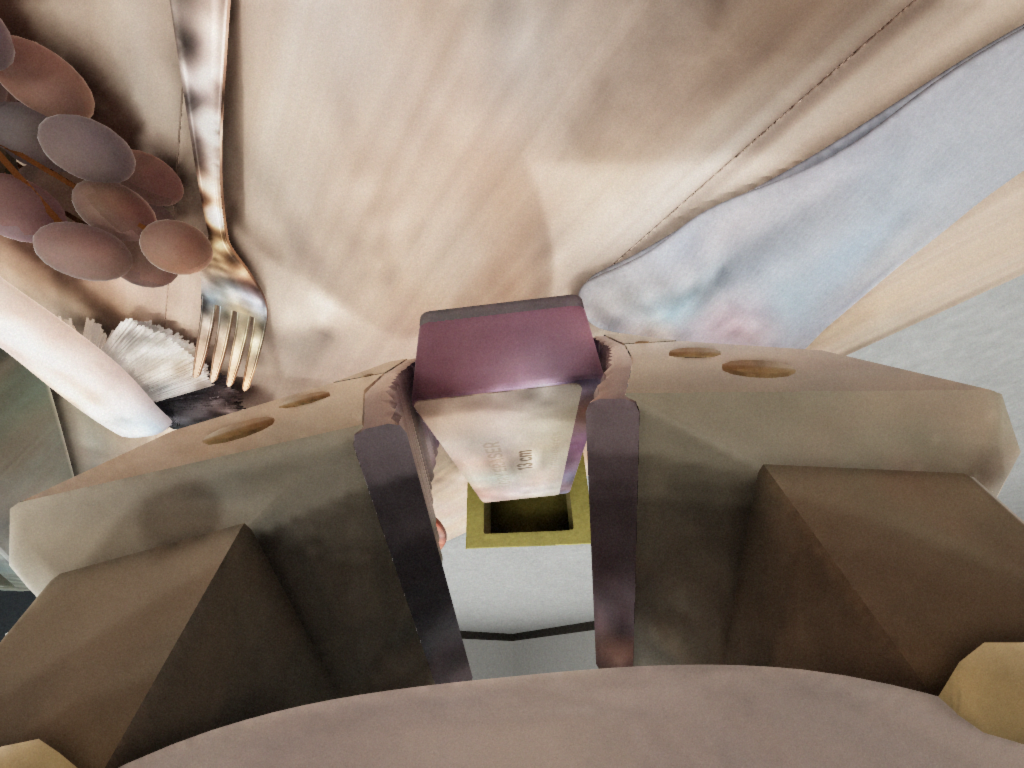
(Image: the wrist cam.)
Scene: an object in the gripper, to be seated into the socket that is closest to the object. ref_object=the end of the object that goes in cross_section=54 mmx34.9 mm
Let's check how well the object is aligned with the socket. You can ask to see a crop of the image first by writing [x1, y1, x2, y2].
[370, 340, 690, 660]
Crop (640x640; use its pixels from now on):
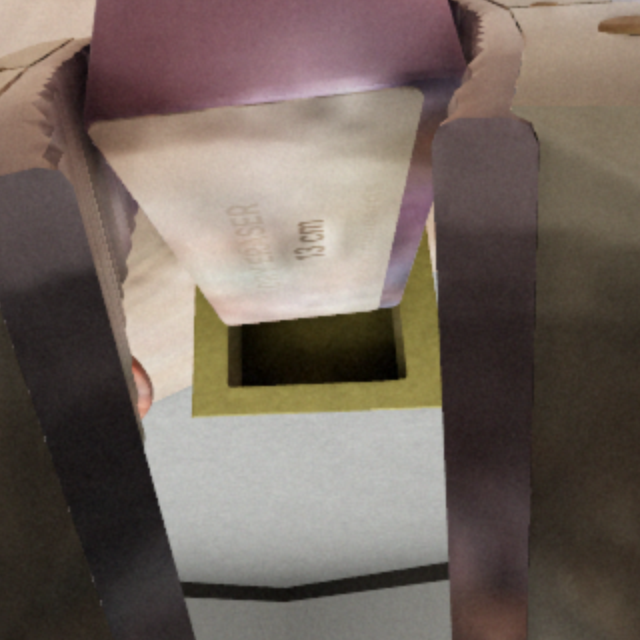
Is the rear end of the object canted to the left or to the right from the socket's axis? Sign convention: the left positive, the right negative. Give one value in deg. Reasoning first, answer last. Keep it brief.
Leading end at (306, 261)
50 mm back along its center line: (297, 202)
If it were straight, that would be at (296, 223)
The difference has a component of 1.0 px to the right
At about 3.99 px/mm, that's 1.0 / 3.99 = 0.3 mm
Its rear end leans asin(0.3 / 50) = 0° that way
Answer: 0
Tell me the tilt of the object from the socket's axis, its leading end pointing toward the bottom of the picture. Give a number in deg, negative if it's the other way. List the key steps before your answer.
Leading end at (306, 261)
50 mm back along its center line: (297, 202)
If it were straight, that would be at (296, 223)
The difference has a component of 21.4 px toward the top of the picture
At about 3.94 px/mm, that's 21.4 / 3.94 = 5.4 mm
Its rear end leans asin(5.4 / 50) = 6° that way, so its leading end points toward the bottom of the picture
Answer: 6
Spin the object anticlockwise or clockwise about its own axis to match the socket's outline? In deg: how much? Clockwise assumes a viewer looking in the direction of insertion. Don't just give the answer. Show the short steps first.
Across its leading end, its midline runs from (225, 270) to (387, 253)
Matched to the socket, that would run from (225, 265) to (387, 257)
So it's rolled about 3° anticlockwise
Answer: 3° clockwise
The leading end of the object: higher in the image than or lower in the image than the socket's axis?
Higher
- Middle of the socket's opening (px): (313, 320)
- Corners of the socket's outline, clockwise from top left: (227, 265), (394, 256), (408, 380), (227, 387)
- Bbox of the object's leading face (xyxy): [223, 202, 396, 326]
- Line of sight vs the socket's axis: 6°
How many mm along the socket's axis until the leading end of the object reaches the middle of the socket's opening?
Can't tell exactly when looking along the axis: about 9 to 32 mm. A side view would settle it.
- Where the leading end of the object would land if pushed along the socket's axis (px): (308, 269)
